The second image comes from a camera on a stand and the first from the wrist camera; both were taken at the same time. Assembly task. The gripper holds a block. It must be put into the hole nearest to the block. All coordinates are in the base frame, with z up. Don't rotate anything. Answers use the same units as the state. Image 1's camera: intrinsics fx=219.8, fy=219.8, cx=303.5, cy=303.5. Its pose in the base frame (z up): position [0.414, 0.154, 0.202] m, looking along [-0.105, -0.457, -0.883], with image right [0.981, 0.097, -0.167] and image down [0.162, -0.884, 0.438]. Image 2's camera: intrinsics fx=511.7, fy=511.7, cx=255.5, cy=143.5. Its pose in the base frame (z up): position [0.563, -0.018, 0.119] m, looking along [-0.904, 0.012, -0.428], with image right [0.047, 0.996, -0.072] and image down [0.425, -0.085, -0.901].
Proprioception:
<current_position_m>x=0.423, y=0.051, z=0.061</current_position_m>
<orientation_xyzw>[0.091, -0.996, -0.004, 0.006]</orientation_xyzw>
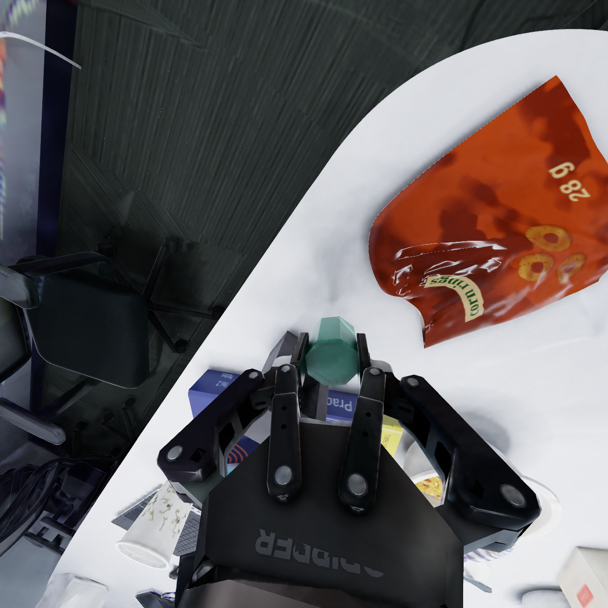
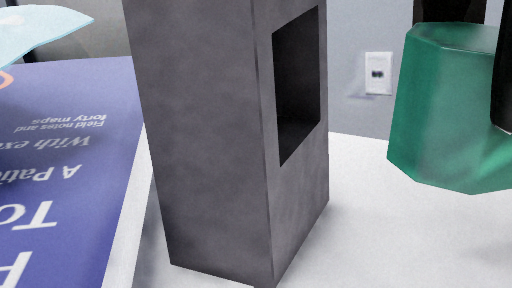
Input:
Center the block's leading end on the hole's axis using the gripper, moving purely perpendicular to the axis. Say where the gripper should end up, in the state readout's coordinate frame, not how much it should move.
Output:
x=0.426, y=0.050, z=0.062

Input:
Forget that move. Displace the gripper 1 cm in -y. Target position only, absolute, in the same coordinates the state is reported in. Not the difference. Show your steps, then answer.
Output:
Now at x=0.423, y=0.051, z=0.061
Move by x=0.000, y=-0.010, z=0.000
x: 0.423 + 0.000 = 0.423
y: 0.051 - 0.010 = 0.041
z: 0.061 + 0.000 = 0.061
Final answer: x=0.423, y=0.041, z=0.061
